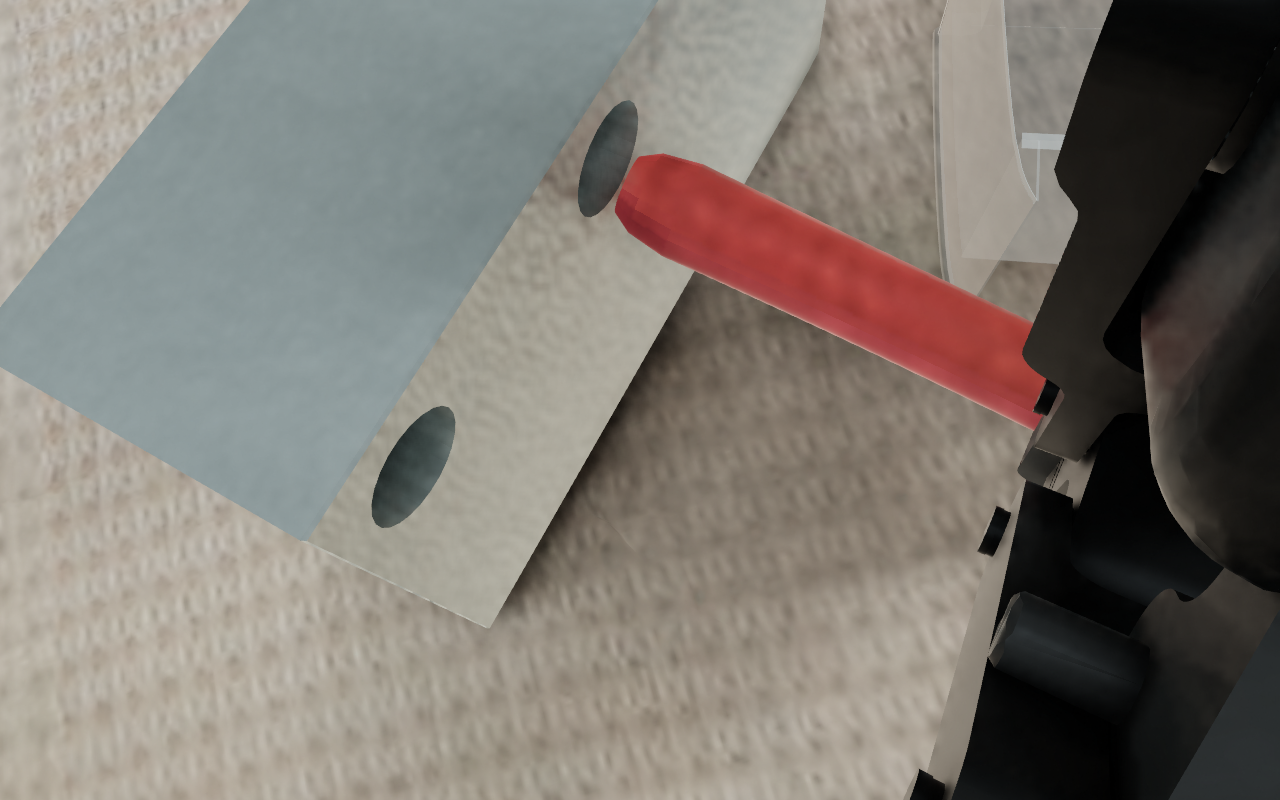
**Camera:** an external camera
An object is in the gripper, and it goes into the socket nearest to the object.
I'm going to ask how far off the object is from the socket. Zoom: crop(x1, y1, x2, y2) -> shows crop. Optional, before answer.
crop(520, 0, 1010, 490)
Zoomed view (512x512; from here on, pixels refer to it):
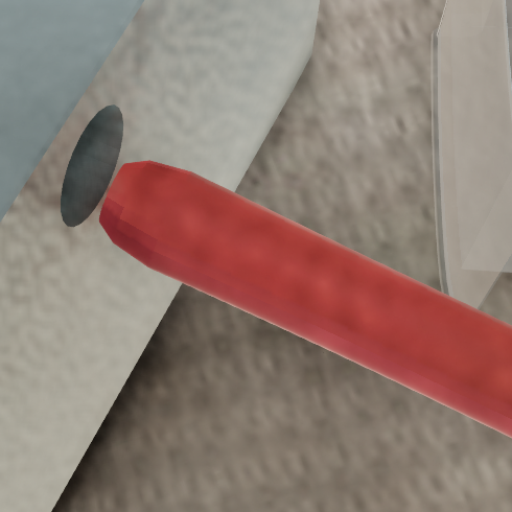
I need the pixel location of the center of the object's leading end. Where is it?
[112, 192]
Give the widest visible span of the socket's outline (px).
130
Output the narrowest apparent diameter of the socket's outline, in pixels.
45
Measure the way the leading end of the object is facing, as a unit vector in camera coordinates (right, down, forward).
[-0.89, -0.45, 0.03]
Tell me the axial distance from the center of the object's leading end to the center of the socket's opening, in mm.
1.8
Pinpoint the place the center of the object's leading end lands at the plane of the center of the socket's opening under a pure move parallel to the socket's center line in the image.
[101, 187]
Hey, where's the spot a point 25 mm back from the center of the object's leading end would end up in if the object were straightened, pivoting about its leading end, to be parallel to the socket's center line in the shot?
[270, 259]
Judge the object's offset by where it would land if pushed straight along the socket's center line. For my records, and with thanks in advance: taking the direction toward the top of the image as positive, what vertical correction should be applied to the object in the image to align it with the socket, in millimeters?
+2.1 mm
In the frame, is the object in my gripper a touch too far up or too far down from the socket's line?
down
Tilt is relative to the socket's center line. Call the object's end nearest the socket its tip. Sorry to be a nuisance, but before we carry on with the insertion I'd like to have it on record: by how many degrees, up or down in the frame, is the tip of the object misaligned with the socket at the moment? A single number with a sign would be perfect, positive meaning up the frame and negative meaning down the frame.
+3°
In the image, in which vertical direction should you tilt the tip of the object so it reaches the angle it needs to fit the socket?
Down
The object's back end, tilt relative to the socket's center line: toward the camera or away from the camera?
Away
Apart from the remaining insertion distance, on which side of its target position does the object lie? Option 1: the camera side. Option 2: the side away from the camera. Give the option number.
2
